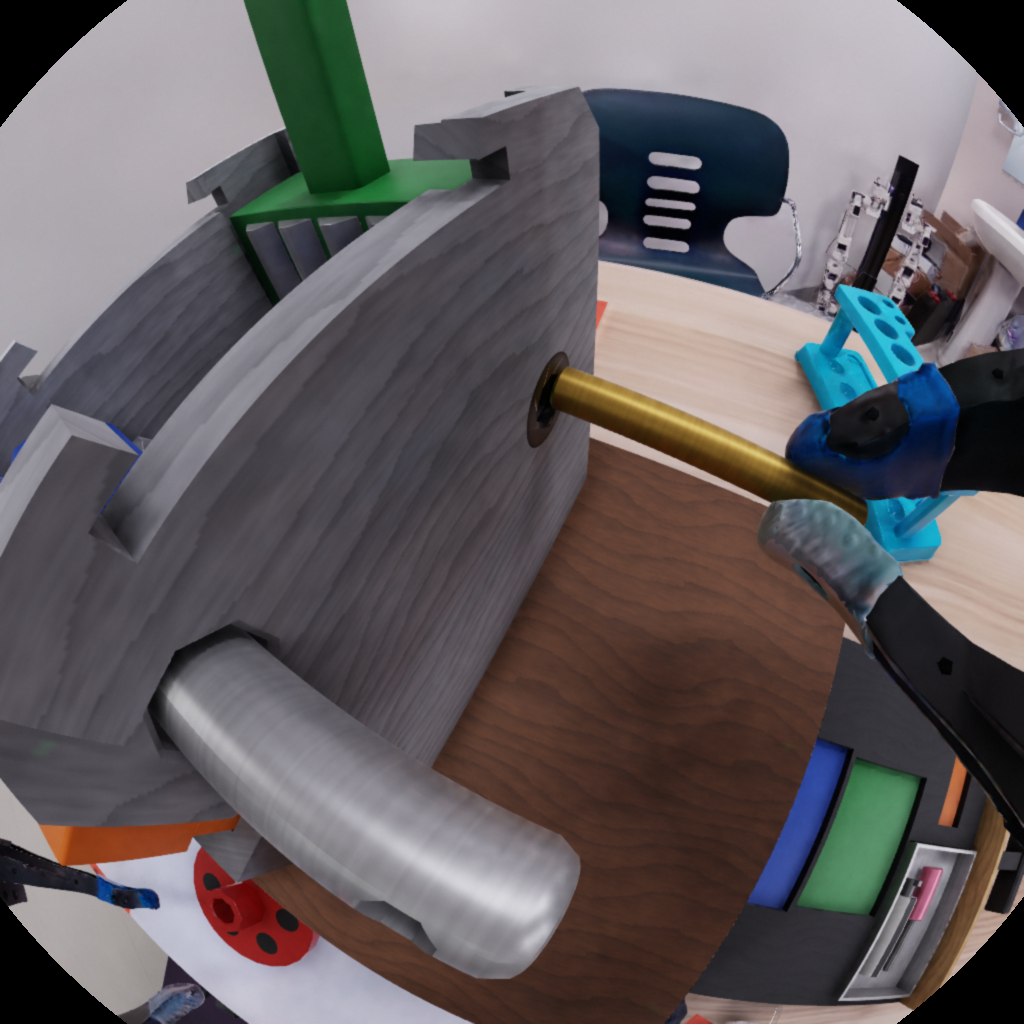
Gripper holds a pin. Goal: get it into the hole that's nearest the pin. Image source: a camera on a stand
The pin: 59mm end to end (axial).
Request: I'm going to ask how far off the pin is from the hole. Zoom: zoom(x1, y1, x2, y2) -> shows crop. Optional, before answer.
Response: zoom(490, 260, 720, 490)
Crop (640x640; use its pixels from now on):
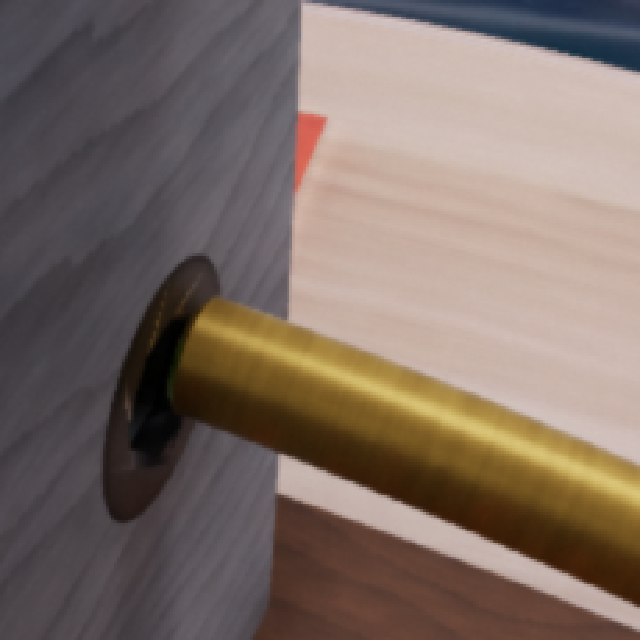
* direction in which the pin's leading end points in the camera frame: [-0.88, -0.40, 0.25]
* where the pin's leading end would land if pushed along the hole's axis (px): [178, 348]
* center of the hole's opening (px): [163, 388]
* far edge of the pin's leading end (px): [204, 357]
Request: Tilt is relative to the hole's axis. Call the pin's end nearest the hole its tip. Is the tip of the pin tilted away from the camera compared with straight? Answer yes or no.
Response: no
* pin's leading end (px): [190, 352]
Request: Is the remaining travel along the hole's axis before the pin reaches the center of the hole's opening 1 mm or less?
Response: yes
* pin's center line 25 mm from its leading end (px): [561, 501]
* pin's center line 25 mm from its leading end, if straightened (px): [566, 490]
